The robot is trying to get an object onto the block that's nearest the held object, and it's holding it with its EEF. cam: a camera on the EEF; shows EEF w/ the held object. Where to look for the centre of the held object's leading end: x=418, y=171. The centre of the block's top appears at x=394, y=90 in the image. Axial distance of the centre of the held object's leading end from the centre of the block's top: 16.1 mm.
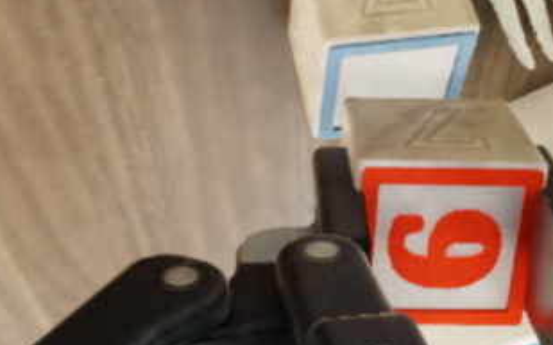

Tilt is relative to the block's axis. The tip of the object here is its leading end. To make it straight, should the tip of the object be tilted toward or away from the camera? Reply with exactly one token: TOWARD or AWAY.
TOWARD
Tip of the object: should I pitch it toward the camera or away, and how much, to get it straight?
Toward, 34°
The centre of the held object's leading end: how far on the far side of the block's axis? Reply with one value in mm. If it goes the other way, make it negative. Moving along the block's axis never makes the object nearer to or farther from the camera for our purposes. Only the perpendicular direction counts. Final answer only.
5
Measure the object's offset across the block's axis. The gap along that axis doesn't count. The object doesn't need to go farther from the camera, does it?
No, it doesn't.
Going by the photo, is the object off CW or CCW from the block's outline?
It's off 2° CW.
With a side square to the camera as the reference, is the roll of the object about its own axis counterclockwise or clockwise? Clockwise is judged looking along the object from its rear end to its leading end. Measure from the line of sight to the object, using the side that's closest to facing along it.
Clockwise
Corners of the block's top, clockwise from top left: x=329, y=49, x=480, y=33, x=450, y=125, x=316, y=141
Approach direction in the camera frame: [-0.19, -0.81, 0.55]
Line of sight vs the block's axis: 55 degrees
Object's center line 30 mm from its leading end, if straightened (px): x=463, y=315
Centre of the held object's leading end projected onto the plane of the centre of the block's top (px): x=397, y=104
